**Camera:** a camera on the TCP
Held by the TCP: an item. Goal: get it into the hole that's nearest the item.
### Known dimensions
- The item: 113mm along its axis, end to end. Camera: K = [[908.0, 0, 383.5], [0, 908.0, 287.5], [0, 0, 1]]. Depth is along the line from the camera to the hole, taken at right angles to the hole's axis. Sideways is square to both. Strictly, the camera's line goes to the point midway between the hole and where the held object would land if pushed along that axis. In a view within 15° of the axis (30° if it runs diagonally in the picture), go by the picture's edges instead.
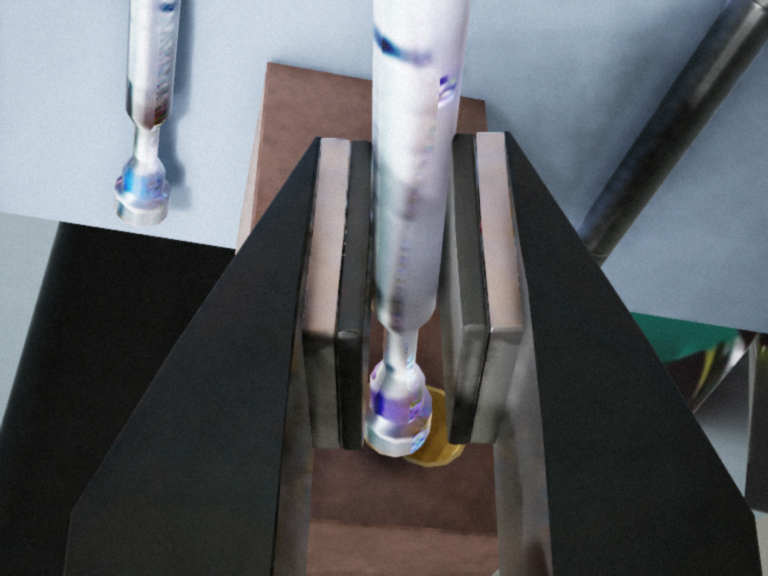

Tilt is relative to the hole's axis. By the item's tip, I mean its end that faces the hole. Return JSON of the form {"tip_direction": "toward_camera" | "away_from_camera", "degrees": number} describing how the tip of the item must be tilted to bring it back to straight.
{"tip_direction": "toward_camera", "degrees": 8}
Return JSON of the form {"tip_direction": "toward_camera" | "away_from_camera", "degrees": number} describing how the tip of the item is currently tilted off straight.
{"tip_direction": "away_from_camera", "degrees": 8}
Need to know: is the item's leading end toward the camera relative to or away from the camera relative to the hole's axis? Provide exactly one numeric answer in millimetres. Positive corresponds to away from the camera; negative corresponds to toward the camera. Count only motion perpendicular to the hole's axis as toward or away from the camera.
-5.2
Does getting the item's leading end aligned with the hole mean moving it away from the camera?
yes
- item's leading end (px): [395, 424]
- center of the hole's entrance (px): [424, 424]
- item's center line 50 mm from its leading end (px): [405, 220]
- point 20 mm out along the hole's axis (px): [463, 360]
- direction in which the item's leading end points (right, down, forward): [-0.01, 0.55, 0.83]
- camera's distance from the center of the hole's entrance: 14.4 cm
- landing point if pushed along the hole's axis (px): [388, 436]
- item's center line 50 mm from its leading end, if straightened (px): [509, 216]
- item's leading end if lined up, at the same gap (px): [432, 412]
